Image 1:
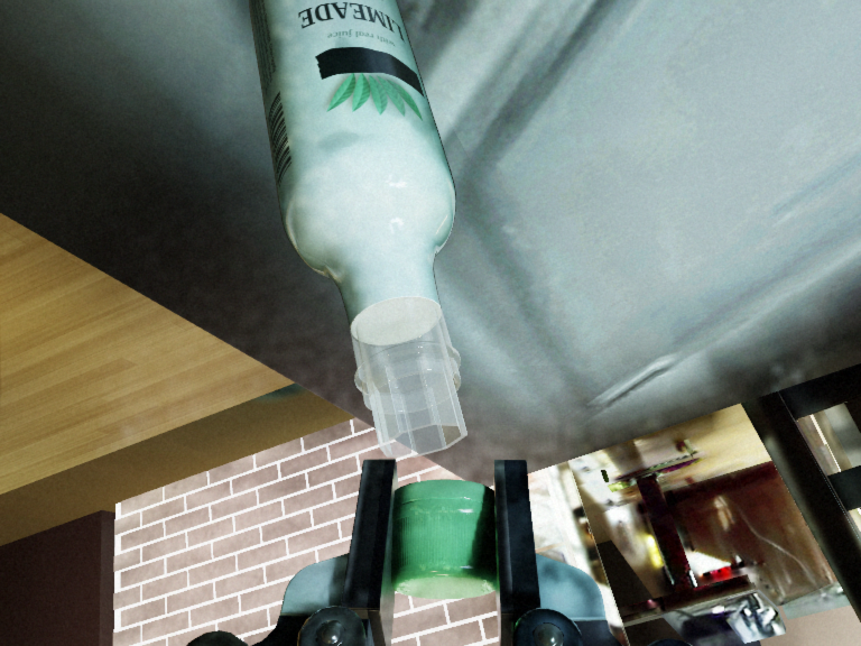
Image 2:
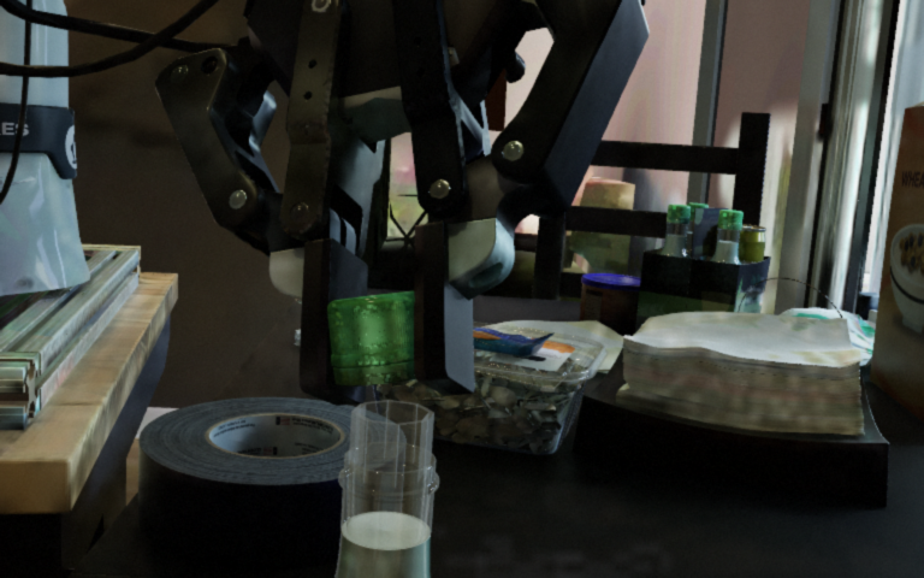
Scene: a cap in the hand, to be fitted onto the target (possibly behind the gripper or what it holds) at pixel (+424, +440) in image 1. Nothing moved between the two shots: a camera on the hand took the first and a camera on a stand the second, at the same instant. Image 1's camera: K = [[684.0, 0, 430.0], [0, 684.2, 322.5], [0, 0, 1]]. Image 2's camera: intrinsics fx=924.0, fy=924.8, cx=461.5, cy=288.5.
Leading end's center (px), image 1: x=444, y=498
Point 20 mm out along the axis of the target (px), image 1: x=444, y=529
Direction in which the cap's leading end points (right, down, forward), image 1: [0.00, -0.83, 0.55]
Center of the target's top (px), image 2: x=393, y=411
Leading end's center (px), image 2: x=388, y=377
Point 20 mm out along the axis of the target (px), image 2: x=397, y=334
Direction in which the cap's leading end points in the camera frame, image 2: [0.12, 0.99, 0.02]
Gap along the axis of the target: 11.3 mm
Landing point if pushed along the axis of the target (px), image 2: x=385, y=423
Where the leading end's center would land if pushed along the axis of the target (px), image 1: x=433, y=451
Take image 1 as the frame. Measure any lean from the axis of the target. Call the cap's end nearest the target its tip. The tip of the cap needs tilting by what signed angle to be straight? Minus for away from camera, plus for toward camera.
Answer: +5°
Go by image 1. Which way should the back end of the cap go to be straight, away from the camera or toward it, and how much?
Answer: Away from the camera, 5 degrees.
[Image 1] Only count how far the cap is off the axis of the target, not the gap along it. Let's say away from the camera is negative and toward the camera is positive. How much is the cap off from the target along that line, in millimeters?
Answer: -9.2 mm
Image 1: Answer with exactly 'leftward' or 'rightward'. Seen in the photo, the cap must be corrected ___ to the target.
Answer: leftward
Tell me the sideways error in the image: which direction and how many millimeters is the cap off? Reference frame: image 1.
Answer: Right, 1.4 mm
